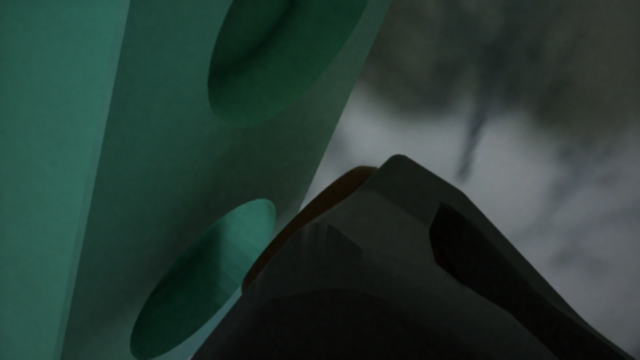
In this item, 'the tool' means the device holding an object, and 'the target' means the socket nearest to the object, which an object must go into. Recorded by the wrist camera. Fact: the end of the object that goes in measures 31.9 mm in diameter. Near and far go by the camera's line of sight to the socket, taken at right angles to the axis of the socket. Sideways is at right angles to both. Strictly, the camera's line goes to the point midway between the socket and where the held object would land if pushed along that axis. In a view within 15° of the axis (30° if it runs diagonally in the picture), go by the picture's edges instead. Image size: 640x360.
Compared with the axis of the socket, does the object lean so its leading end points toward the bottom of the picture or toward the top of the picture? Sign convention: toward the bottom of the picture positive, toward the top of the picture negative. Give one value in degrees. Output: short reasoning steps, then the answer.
Leading end at (303, 227)
10 mm back along its center line: (347, 270)
If it were straight, that would be at (350, 265)
The difference has a component of 5.9 px toward the bottom of the picture
At about 6.21 px/mm, that's 5.9 / 6.21 = 1.0 mm
Its tail end leans asin(1.0 / 10) = 6° that way, so its leading end points toward the top of the picture
Answer: -6
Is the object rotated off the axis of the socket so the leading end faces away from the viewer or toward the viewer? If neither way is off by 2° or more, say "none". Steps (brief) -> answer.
If it were straight, the object would be seen about 74° from end-on
It's seen about 81° from end-on
Its tail end leans 81 - 74 = 7° away from the viewer, so its leading end points toward the viewer
Answer: Toward
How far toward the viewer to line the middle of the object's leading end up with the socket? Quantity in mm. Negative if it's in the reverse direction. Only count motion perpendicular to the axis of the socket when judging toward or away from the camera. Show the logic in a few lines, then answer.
Leading end at (303, 227), socket at (207, 280)
Gap along the axis ≈ 6.5 mm
Pushed straight in, it lands at (274, 204)
Its miss has a component of 1.9 px away from the viewer
Scale that way ≈ 1.94 px/mm
Offset = 1.9 / 1.94 = 1.0 mm
Answer: 1.0
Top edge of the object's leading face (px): (368, 163)
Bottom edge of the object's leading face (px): (237, 293)
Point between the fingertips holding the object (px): (363, 248)
